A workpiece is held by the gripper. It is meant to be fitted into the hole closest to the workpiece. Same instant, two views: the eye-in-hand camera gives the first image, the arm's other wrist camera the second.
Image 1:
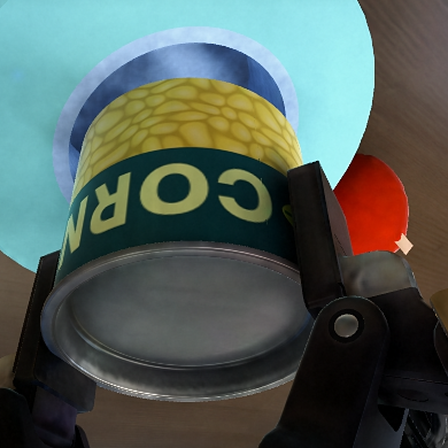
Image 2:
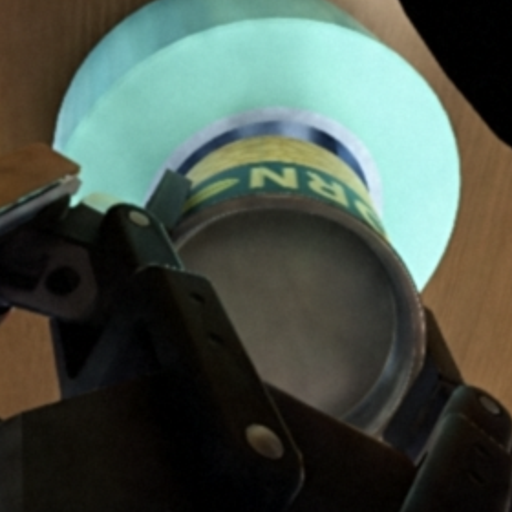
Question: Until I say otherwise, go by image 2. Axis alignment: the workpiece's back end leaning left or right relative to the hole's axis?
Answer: left

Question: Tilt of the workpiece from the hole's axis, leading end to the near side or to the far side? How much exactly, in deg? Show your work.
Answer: If it were straight, the workpiece would be seen about 37° from end-on
It's seen about 22° from end-on
Its back end leans 37 - 22 = 15° to the near side, so its leading end points to the far side
Final answer: 15 degrees to the far side
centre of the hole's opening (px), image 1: x=182, y=149
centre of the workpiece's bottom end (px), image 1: x=192, y=170
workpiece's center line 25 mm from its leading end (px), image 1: x=191, y=235
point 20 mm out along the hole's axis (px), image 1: x=203, y=190
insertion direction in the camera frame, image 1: [-0.32, -0.67, 0.67]
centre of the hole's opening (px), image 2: x=265, y=221
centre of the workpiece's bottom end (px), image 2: x=271, y=240
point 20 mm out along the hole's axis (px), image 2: x=281, y=260
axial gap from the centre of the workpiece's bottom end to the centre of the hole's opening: 9.7 mm
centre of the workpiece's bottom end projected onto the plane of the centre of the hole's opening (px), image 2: x=264, y=222
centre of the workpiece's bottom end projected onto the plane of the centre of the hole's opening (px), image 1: x=182, y=151
